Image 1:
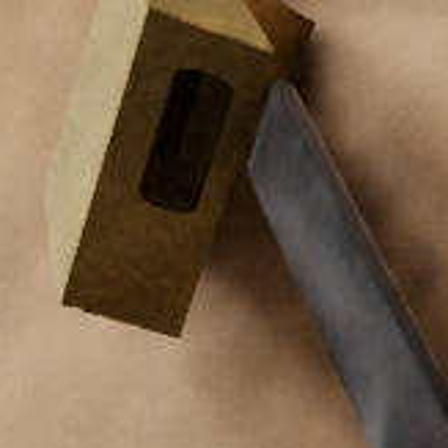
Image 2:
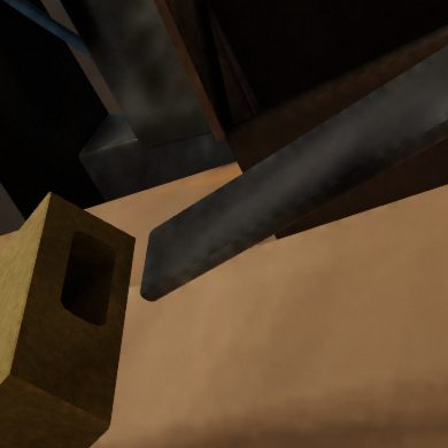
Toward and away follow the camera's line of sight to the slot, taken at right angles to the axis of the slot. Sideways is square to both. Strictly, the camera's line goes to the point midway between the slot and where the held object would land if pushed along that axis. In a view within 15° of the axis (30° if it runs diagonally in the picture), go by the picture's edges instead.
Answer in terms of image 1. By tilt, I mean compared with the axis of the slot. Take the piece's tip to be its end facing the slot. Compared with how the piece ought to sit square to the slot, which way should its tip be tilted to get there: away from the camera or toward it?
Away from the camera
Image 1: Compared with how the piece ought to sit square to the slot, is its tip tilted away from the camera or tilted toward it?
Toward it
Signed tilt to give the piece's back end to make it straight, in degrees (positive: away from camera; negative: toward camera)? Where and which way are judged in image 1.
-13°
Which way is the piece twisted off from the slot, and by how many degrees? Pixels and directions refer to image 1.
Counterclockwise, 4°
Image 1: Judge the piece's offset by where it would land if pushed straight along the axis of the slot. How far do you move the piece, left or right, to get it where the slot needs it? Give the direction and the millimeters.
10 mm left
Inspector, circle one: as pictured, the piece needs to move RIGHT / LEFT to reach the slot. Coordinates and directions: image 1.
Left
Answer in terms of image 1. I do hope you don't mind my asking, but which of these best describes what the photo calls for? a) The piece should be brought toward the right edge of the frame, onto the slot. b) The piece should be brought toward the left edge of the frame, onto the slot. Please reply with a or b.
b
